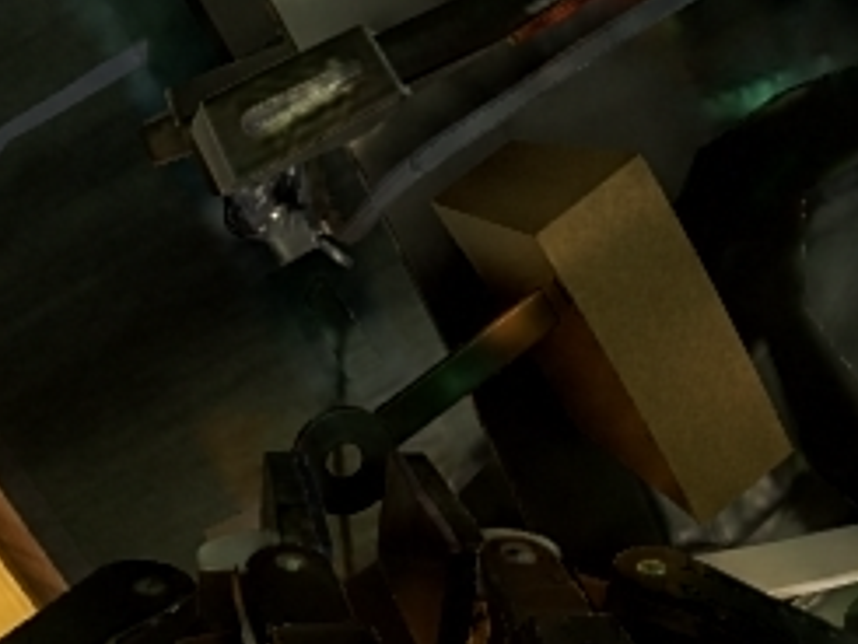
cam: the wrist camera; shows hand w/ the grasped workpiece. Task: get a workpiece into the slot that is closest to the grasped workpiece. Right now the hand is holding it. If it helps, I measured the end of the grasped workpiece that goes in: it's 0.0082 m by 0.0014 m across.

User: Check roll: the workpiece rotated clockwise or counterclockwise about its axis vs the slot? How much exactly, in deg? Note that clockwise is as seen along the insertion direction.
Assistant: Unclear from this view: probably between 4° clockwise and 31° counterclockwise. A closer look or another angle would help.
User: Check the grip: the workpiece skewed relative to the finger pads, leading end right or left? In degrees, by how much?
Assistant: right, 51°
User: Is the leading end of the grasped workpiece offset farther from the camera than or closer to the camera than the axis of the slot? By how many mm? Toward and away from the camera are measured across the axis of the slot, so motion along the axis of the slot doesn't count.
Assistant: Hard to tell from this view: somewhere between 6.0 mm closer and 6.0 mm farther. I'd look again from closer, or from another side.
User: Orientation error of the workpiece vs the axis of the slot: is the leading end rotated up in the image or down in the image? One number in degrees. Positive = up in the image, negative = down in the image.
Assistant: 0
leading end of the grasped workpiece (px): [552, 304]
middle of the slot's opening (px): [562, 292]
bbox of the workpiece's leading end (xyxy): [539, 285, 563, 321]
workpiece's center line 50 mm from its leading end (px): [323, 478]
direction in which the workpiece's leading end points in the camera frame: [0.79, -0.60, -0.14]
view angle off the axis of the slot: 77°
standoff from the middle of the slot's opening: 1.9 mm
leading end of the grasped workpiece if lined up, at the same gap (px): [554, 299]
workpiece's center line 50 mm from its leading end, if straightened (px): [322, 476]
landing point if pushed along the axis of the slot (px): [560, 297]
